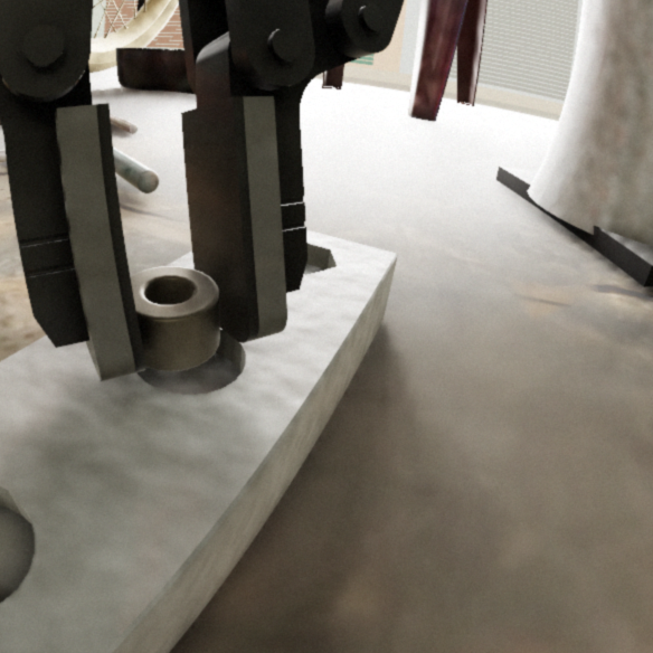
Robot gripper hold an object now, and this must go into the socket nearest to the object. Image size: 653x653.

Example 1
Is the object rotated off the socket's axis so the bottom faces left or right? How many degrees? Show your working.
Bottom at (171, 340)
10 mm back along its center line: (168, 293)
If it were straight, that would be at (170, 292)
The difference has a component of 1.8 px left
At about 6.05 px/mm, that's 1.8 / 6.05 = 0.3 mm
Its back end leans asin(0.3 / 10) = 2° that way, so its bottom points right
Final answer: right, 2°

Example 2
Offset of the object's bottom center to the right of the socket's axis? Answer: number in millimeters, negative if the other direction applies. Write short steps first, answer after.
Bottom at (171, 340), socket at (188, 355)
Gap along the axis ≈ 2.9 mm
Pushed straight in, it lands at (172, 353)
Its miss has a component of 16.2 px left
Scale that way ≈ 5.58 px/mm
Offset = 16.2 / 5.58 = 2.9 mm
Final answer: -2.9
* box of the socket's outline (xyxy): [131, 322, 245, 394]
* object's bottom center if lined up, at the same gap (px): (188, 342)
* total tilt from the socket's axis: 2°
